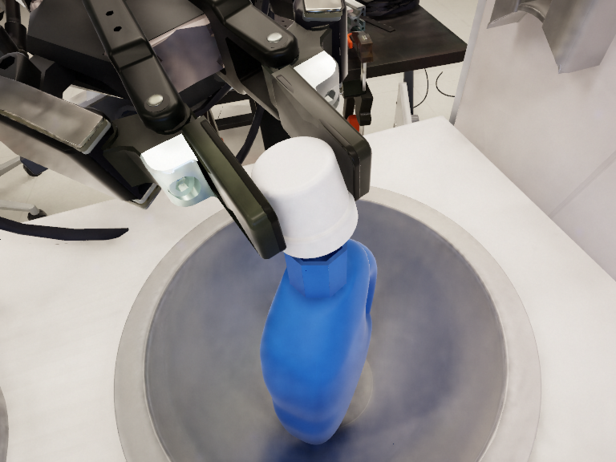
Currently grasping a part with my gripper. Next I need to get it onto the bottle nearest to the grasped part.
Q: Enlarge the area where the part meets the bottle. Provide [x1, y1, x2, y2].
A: [200, 140, 380, 320]
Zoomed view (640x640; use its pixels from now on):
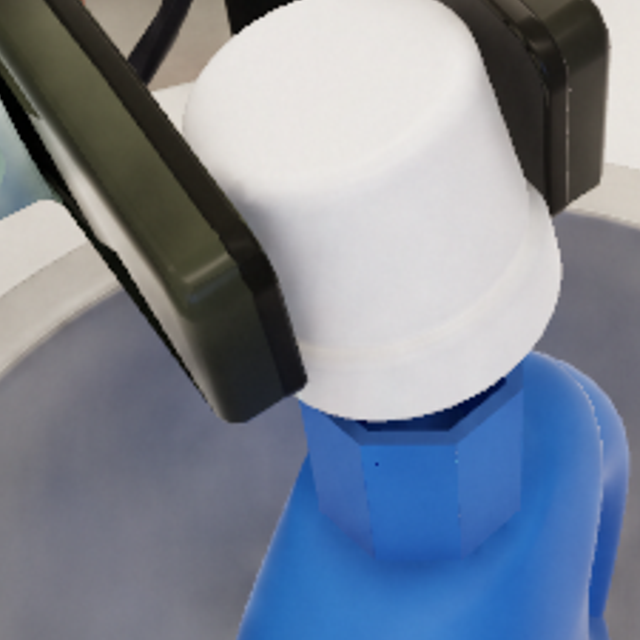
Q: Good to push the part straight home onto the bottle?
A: No. Tilt the part's top 11.5 deg right, pivoting on its leading end. Then guide it straight on.
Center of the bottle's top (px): (411, 353)
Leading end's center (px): (406, 292)
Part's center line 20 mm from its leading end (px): (335, 111)
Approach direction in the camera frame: [0.06, 0.65, 0.75]
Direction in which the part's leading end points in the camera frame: [0.26, 0.62, 0.74]
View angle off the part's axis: 42.8 deg
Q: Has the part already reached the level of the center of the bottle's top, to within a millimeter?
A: No
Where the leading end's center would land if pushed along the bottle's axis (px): (410, 352)
